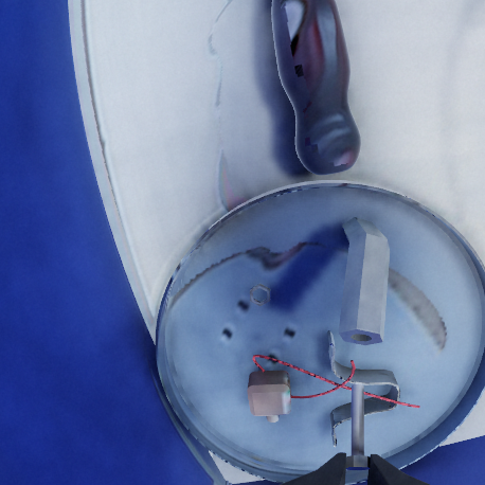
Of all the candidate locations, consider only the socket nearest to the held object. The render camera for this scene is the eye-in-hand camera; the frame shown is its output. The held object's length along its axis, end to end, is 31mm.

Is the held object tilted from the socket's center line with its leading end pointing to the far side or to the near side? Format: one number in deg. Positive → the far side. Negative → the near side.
+7
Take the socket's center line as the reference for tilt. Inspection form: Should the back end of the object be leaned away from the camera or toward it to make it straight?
The back end should be leaned 7° away from the camera.
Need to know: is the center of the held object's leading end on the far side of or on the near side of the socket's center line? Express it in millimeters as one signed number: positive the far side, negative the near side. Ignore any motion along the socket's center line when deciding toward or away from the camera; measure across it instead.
+0.2
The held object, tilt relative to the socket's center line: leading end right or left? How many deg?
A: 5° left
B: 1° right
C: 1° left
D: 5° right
A
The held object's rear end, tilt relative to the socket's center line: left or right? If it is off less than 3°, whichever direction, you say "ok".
right
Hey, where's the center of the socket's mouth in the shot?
(361, 337)
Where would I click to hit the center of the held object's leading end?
(357, 386)
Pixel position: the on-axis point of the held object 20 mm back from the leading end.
(357, 438)
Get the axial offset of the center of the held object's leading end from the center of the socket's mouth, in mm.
19.3
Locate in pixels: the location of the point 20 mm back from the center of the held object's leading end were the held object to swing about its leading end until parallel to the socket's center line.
(353, 439)
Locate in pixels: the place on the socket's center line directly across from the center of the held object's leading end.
(356, 386)
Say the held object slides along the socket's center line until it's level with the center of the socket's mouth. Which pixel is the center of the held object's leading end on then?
(362, 338)
